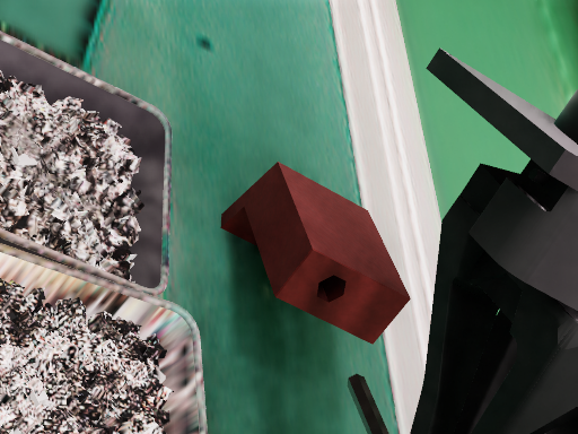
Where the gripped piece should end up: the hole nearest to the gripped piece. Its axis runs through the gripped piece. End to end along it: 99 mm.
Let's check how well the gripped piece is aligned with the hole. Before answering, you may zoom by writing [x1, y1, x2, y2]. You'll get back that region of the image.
[230, 204, 460, 434]
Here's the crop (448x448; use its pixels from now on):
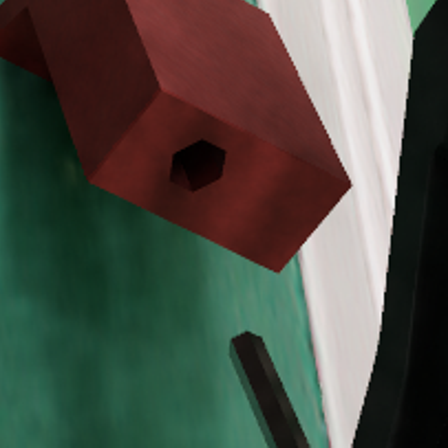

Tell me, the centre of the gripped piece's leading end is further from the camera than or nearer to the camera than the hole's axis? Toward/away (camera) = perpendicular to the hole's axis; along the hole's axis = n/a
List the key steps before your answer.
Leading end at [244, 345], hole at [197, 165]
Gap along the axis ≈ 32.5 mm
Pushed straight in, it lands at [194, 216]
Its miss has a component of 46.0 px further from the camera
Scale that way ≈ 5.12 px/mm
Offset = 46.0 / 5.12 = 9.0 mm
Answer: Further
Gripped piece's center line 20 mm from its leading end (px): [282, 432]
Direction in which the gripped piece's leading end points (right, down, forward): [-0.22, -0.50, 0.84]
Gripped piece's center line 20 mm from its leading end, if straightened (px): [279, 434]
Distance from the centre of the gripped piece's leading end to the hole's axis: 9.6 mm
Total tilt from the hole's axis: 2°
